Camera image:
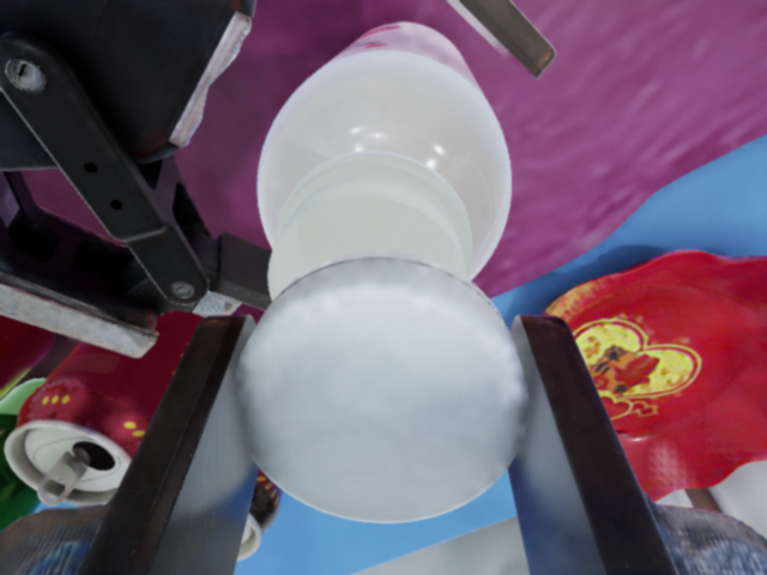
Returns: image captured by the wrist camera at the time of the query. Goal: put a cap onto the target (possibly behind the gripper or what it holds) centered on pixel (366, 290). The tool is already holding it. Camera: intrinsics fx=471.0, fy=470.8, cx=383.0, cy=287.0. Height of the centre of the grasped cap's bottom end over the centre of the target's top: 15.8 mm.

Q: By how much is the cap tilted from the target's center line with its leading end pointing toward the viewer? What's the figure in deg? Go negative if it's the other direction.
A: -7
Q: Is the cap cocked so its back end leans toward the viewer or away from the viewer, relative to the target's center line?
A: toward
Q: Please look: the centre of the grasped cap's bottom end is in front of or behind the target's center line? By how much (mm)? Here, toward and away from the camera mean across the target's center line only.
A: behind, 4 mm
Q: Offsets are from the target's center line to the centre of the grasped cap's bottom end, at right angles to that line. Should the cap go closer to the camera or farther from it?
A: Closer
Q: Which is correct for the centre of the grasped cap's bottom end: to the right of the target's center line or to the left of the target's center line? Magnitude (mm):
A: right, 4 mm
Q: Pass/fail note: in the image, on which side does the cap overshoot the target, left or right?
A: Right
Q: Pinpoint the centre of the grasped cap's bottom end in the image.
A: (382, 371)
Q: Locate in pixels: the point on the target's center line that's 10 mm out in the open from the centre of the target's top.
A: (361, 323)
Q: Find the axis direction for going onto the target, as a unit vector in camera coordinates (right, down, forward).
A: [0.05, -0.52, 0.85]
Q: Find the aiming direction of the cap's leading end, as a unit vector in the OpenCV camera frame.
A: [0.05, -0.41, 0.91]
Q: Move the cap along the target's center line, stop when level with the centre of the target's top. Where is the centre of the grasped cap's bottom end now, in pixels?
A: (387, 312)
